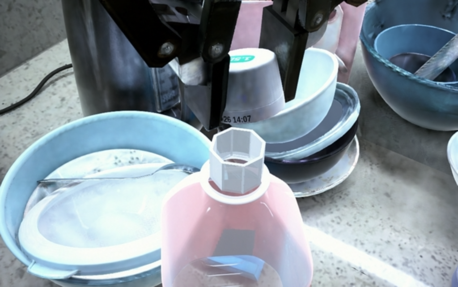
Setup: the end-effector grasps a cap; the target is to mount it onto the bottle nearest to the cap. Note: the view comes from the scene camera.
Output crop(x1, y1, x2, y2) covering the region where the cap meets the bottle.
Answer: crop(160, 0, 350, 190)
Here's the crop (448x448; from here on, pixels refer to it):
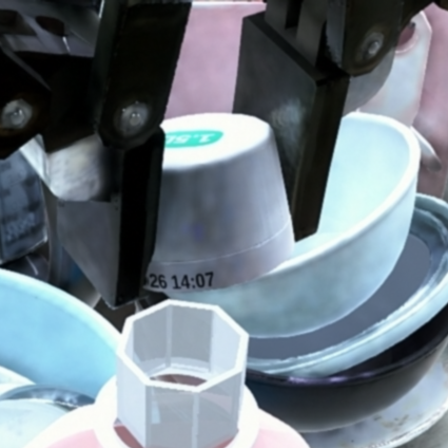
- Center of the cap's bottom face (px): (206, 256)
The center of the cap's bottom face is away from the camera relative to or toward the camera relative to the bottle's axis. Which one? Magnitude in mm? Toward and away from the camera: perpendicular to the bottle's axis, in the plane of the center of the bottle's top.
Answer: Away, 2.3 mm
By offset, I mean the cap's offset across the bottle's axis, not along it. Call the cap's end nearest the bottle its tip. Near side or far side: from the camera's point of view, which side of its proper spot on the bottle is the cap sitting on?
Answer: Far side
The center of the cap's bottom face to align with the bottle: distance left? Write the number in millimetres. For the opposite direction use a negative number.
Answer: 3.6
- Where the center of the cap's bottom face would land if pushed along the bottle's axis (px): (202, 336)
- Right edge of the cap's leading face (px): (294, 244)
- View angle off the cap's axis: 68°
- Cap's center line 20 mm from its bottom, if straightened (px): (211, 163)
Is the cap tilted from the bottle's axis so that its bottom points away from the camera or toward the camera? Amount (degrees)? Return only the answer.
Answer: Toward, 17°
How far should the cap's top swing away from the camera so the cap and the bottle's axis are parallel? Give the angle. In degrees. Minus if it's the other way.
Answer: -17
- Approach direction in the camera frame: [-0.02, 0.72, 0.69]
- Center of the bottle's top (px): (182, 343)
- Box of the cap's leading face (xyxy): [120, 222, 294, 294]
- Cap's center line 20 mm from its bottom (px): (189, 149)
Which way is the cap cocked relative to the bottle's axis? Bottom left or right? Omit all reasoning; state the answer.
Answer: Right
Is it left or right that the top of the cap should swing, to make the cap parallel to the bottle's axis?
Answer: Right
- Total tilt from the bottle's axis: 20°
